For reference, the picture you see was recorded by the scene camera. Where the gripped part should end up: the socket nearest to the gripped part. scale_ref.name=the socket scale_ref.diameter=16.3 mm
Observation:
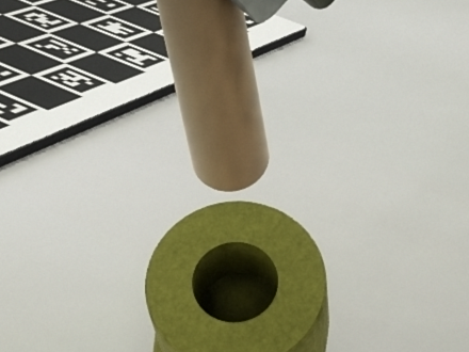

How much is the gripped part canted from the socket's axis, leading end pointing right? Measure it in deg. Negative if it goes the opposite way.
+1
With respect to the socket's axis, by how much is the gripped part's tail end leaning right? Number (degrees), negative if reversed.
-1
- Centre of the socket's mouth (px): (234, 281)
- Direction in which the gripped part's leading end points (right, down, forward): [0.13, 0.54, 0.83]
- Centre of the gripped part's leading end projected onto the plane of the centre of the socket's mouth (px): (248, 264)
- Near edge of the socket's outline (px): (242, 321)
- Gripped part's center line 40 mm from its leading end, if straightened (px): (207, 25)
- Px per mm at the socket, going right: 5.3
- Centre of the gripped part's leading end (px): (230, 156)
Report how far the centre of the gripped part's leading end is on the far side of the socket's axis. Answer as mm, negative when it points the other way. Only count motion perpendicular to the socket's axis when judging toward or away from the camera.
+3.0
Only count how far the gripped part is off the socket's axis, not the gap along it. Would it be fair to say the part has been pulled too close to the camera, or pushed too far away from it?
pushed
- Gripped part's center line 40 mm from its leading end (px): (204, 24)
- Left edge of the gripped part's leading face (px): (192, 164)
